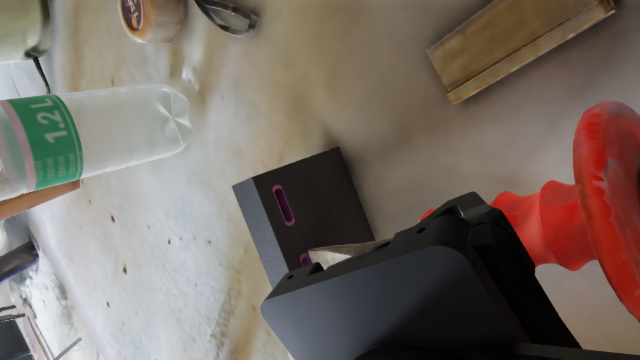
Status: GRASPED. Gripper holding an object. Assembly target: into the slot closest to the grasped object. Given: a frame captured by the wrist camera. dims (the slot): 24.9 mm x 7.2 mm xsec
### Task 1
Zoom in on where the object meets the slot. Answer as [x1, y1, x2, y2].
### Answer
[260, 220, 360, 320]
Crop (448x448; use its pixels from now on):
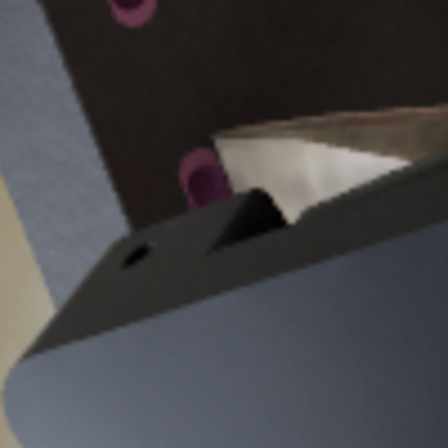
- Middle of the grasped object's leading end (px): (241, 204)
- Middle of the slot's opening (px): (227, 240)
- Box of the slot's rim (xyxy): [188, 163, 265, 318]
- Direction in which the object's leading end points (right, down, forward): [-0.58, 0.25, 0.78]
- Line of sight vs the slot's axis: 41.2°
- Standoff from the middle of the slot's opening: 4.9 mm
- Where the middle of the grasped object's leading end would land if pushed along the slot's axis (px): (221, 207)
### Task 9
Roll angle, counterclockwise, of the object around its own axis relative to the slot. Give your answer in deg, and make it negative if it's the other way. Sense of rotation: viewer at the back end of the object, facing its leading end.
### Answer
-1.0
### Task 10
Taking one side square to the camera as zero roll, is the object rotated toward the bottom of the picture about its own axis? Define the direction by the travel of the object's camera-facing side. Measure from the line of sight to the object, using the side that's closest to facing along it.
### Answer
Yes
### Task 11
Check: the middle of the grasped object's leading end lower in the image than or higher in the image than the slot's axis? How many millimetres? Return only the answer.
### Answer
5.1 mm higher
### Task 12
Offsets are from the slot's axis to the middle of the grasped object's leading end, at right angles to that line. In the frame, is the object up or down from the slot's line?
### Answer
It's up from the line in the frame.
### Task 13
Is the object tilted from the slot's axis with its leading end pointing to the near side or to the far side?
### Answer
Far side
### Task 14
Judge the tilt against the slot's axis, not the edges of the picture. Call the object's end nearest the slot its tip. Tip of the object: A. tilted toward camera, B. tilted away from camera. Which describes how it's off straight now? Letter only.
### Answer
B
